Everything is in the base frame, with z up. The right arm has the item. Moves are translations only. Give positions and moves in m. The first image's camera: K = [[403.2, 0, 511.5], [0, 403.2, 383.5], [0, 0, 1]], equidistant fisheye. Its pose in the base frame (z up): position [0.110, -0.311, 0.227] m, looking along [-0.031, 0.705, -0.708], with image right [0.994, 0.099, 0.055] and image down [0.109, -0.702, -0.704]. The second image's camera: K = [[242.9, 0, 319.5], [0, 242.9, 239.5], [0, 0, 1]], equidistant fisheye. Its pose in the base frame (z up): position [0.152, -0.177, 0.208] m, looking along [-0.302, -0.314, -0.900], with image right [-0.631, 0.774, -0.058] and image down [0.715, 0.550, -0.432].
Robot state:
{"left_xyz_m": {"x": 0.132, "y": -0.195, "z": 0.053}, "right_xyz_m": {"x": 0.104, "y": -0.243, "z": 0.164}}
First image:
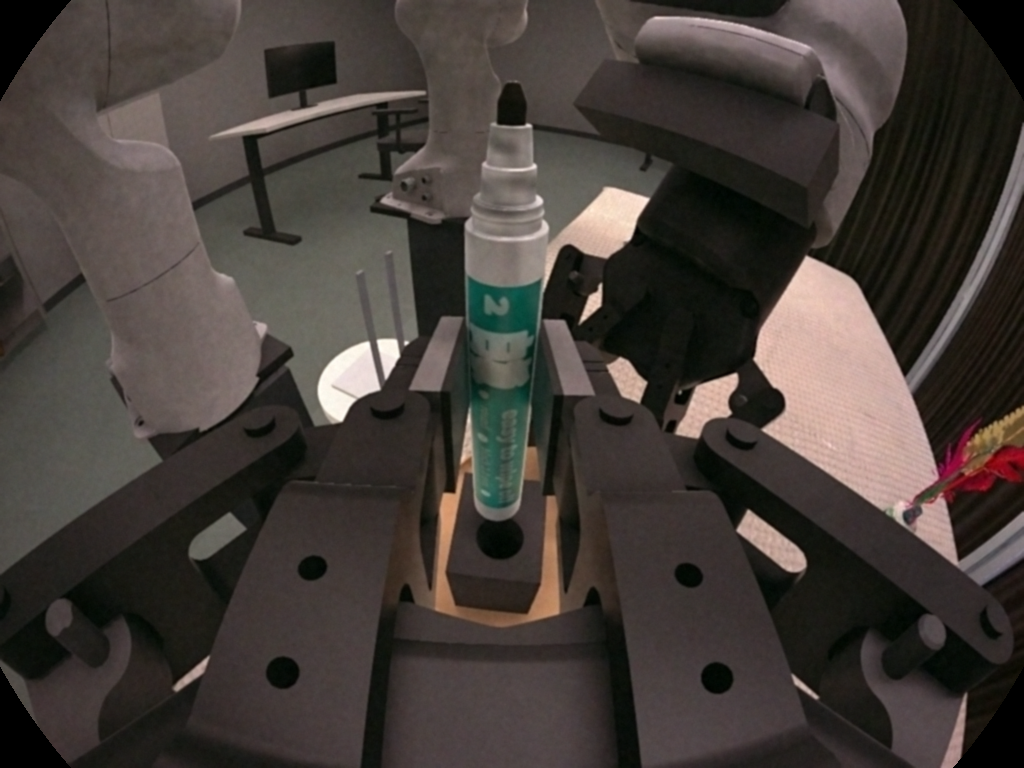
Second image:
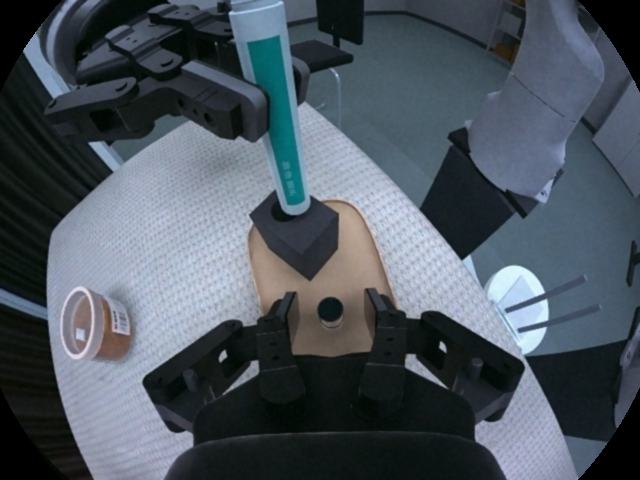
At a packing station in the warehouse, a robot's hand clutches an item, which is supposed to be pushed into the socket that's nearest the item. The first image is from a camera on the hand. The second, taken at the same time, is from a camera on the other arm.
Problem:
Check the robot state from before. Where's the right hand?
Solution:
{"x": 0.104, "y": -0.243, "z": 0.164}
